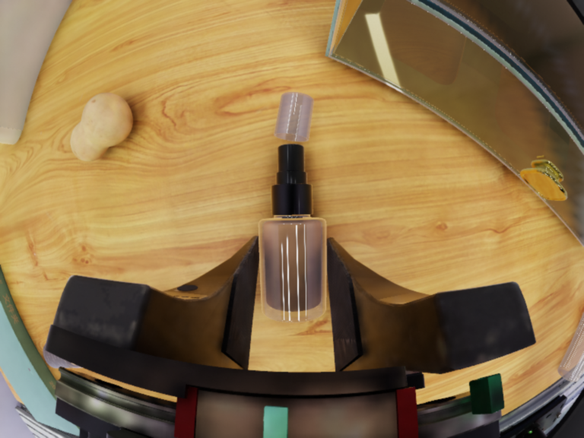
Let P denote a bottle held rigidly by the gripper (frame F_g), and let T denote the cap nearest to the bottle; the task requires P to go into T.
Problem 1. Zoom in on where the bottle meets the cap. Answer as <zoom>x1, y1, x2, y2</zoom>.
<zoom>220, 100, 370, 250</zoom>
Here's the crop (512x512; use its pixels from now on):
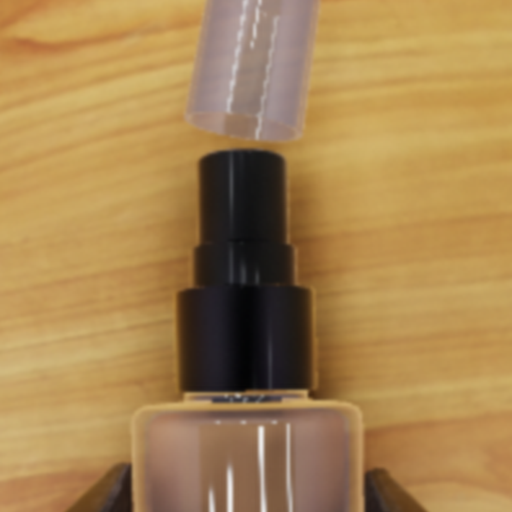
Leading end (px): [241, 158]
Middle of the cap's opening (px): [242, 127]
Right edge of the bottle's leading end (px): [287, 158]
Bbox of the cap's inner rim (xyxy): [189, 112, 297, 140]
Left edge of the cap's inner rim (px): [188, 119]
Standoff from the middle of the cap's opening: 5.1 mm
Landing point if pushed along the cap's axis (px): [246, 128]
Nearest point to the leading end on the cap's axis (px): [238, 157]

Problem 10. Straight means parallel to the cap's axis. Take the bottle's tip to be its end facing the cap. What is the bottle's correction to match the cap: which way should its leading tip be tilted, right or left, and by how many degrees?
Right, 10 degrees

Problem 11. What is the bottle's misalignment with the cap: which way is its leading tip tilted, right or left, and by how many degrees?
Left, 10 degrees

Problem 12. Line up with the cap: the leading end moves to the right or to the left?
Left

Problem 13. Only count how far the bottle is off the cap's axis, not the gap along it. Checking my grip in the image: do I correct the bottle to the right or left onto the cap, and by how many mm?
Left, 0.6 mm

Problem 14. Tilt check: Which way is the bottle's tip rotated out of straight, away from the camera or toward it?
The tip is rotated 4° away from the camera.
